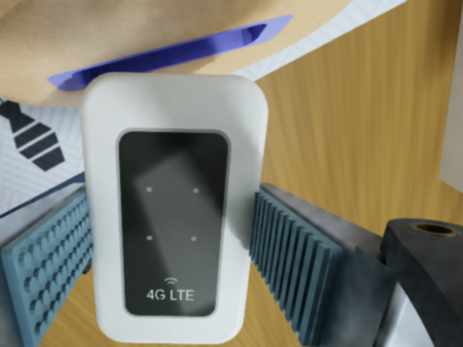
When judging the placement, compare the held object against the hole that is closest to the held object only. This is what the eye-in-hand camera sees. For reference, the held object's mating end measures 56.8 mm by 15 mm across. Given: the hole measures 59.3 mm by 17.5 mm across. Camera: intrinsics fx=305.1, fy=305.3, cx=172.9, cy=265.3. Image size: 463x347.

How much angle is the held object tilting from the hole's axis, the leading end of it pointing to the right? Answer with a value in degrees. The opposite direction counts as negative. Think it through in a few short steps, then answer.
Leading end at (174, 76)
50 mm back along its center line: (171, 236)
If it were straight, that would be at (205, 234)
The difference has a component of 33.7 px to the left
At about 2.78 px/mm, that's 33.7 / 2.78 = 12.1 mm
Its tail end leans asin(12.1 / 50) = 14° that way, so its leading end points to the right
So: 14

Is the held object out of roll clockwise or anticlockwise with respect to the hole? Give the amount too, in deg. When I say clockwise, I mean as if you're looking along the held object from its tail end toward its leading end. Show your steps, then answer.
Across its leading end, its midline runs from (99, 74) to (249, 78)
Matched to the hole, that would run from (99, 74) to (248, 78)
So it's rolled about 2° anticlockwise
So: anticlockwise, 2 degrees

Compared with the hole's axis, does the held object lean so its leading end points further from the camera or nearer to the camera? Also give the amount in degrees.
nearer, 1 degree

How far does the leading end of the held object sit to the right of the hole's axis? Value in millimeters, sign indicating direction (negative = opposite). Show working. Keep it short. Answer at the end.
Leading end at (174, 76), hole at (167, 57)
Gap along the axis ≈ 6.7 mm
Pushed straight in, it lands at (169, 51)
Its miss has a component of 3.4 px to the right
Scale that way ≈ 3.31 px/mm
Offset = 3.4 / 3.31 = 1.0 mm
So: 1.0

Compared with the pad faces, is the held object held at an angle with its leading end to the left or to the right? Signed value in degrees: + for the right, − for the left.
1

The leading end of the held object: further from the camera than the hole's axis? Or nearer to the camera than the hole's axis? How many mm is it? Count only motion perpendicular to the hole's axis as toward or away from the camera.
nearer, 5.7 mm

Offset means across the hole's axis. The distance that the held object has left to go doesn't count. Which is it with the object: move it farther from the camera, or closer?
Move it farther from the camera, 5.7 mm.

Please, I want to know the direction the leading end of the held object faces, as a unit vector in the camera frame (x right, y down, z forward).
[0.02, -0.93, -0.36]

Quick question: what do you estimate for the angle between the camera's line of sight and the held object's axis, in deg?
79 degrees

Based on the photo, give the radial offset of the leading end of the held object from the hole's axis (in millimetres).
5.8 mm

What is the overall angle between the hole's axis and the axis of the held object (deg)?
14 degrees
